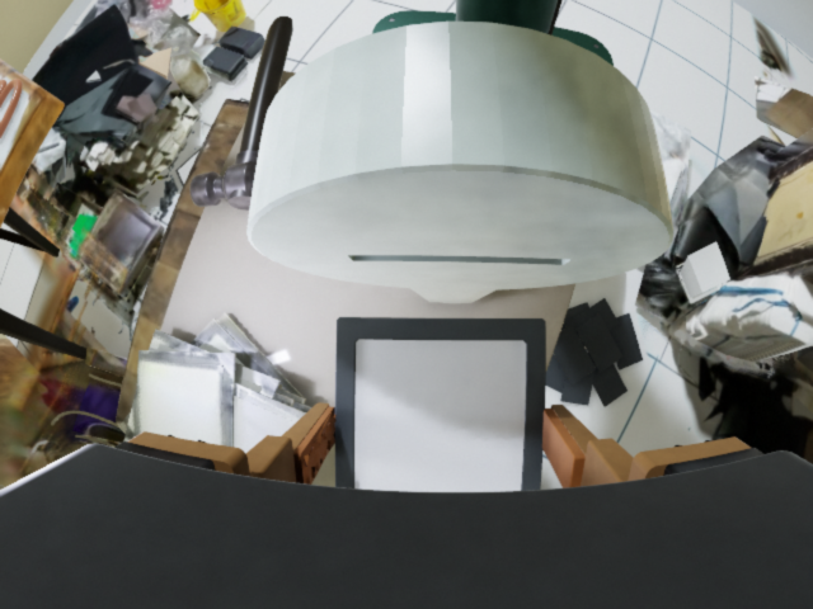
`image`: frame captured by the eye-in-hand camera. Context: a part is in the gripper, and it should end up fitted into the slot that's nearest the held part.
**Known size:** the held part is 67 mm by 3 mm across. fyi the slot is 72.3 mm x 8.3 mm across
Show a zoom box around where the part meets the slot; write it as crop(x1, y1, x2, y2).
crop(230, 149, 690, 609)
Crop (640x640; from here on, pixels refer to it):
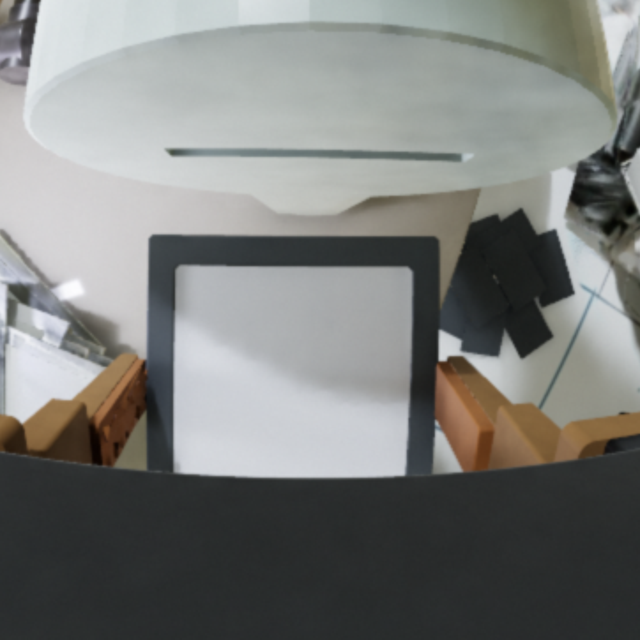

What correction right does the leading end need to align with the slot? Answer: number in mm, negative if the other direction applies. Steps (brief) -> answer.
Leading end at (294, 236), slot at (320, 153)
Gap along the axis ≈ 19.3 mm
Pushed straight in, it lands at (295, 153)
Its miss has a component of 24.7 px left
Scale that way ≈ 4.3 px/mm
Offset = 24.7 / 4.3 = 5.7 mm
So: 5.7

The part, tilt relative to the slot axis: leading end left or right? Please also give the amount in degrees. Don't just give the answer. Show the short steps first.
Leading end at (294, 236)
50 mm back along its center line: (290, 451)
If it were straight, that would be at (287, 451)
The difference has a component of 3.0 px right
At about 4.34 px/mm, that's 3.0 / 4.34 = 0.7 mm
Its rear end leans asin(0.7 / 50) = 1° that way, so its leading end points left
So: Left, 1°
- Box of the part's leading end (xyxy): [150, 234, 437, 237]
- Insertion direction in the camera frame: [0.03, -0.99, 0.12]
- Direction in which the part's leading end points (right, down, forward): [0.02, -0.99, 0.12]
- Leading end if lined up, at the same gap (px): (319, 236)
